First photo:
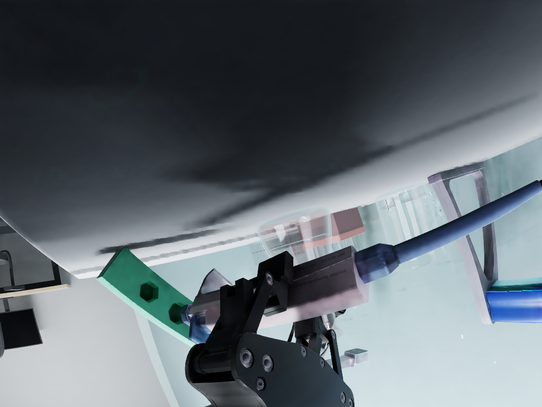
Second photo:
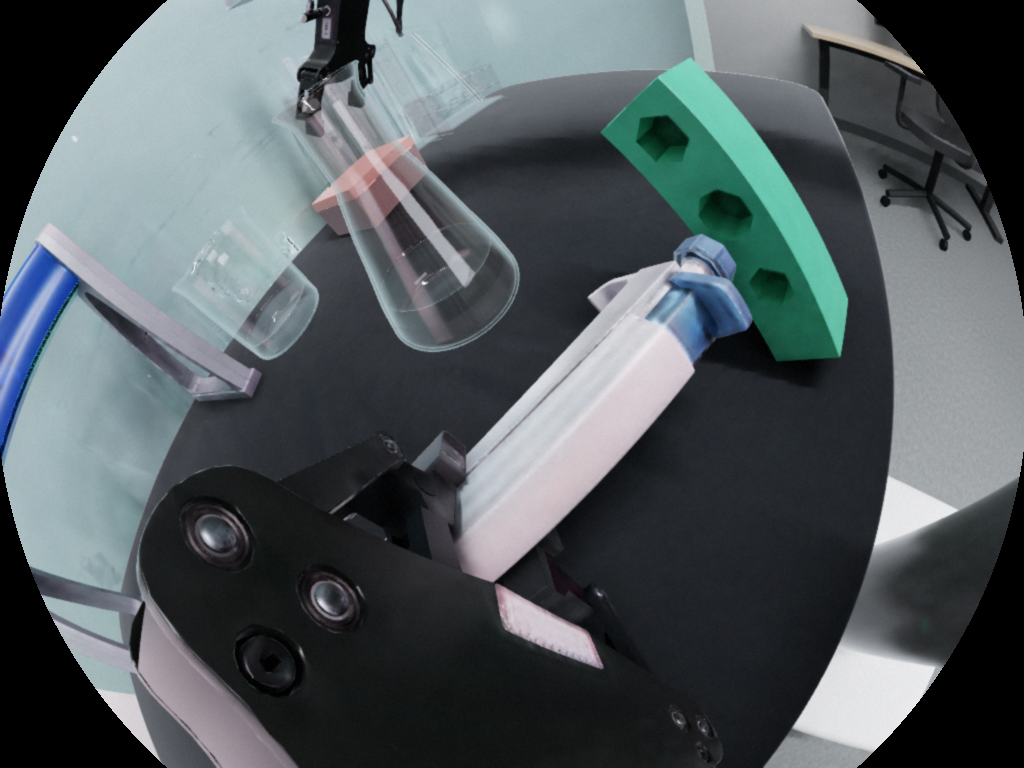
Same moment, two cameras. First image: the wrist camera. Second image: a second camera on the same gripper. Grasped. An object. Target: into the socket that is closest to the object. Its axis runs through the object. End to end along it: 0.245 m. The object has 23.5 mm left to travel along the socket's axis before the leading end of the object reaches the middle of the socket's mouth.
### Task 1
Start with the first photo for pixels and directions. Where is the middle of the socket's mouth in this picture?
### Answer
(178, 313)

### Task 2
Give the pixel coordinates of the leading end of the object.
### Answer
(189, 314)

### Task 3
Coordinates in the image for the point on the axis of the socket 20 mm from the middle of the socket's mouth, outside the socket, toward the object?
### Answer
(189, 314)

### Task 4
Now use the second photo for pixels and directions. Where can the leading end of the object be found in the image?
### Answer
(710, 258)

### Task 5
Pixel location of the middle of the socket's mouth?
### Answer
(725, 216)

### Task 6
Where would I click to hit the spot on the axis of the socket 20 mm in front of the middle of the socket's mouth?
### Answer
(708, 249)

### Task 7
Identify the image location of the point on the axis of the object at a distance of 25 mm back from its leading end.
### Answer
(664, 315)

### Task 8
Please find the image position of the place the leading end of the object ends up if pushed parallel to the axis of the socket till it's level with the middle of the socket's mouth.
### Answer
(730, 218)

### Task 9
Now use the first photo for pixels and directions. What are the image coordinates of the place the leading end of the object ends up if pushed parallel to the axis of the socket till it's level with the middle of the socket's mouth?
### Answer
(177, 313)

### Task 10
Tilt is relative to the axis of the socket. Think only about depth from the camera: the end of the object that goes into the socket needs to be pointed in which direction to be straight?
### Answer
Away from the camera

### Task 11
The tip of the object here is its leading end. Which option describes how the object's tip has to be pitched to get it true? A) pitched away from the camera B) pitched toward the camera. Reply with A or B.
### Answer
A

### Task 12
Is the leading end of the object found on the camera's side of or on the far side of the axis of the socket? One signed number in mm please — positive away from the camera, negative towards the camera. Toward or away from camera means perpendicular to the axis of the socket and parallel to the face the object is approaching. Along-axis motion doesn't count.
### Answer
-1.8

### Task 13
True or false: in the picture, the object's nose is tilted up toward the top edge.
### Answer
False

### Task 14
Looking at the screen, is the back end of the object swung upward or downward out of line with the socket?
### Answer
upward

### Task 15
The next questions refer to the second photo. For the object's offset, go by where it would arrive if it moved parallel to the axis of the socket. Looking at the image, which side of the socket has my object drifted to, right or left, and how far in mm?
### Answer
Right, 1.8 mm

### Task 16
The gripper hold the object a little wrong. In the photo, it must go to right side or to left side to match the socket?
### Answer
Left side

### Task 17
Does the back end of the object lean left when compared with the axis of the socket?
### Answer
yes
